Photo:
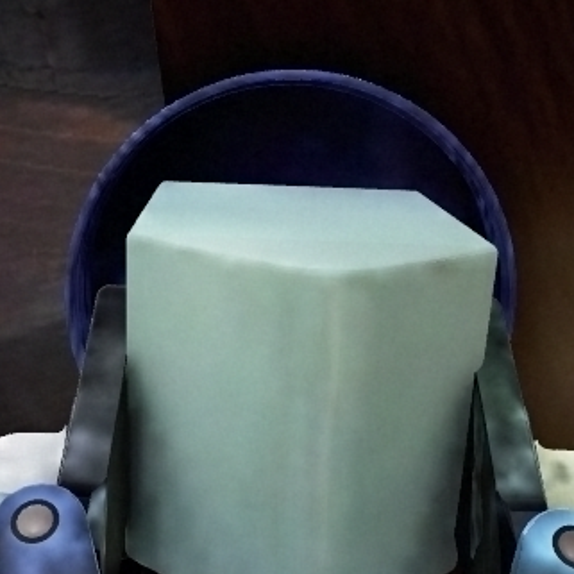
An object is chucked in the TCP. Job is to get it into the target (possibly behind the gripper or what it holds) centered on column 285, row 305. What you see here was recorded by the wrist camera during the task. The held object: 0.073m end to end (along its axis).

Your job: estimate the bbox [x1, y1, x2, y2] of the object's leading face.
[156, 179, 419, 428]
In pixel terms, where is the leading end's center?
(282, 309)
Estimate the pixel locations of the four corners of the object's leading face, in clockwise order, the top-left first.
(159, 179), (419, 190), (394, 428), (156, 418)
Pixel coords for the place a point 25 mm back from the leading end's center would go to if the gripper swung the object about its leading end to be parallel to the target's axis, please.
(280, 346)
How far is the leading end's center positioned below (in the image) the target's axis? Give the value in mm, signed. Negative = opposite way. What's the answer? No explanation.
0.2
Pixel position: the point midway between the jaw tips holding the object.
(294, 317)
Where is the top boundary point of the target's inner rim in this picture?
(289, 76)
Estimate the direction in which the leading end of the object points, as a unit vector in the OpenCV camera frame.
[0.02, -0.30, 0.95]
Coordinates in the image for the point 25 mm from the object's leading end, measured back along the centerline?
(288, 347)
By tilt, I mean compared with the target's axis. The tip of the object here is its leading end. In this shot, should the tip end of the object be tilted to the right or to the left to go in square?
It should be tilted to the right.
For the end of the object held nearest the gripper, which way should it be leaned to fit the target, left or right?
left
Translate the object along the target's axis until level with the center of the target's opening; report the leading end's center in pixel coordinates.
(282, 306)
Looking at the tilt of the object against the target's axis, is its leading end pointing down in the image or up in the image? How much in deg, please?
0°
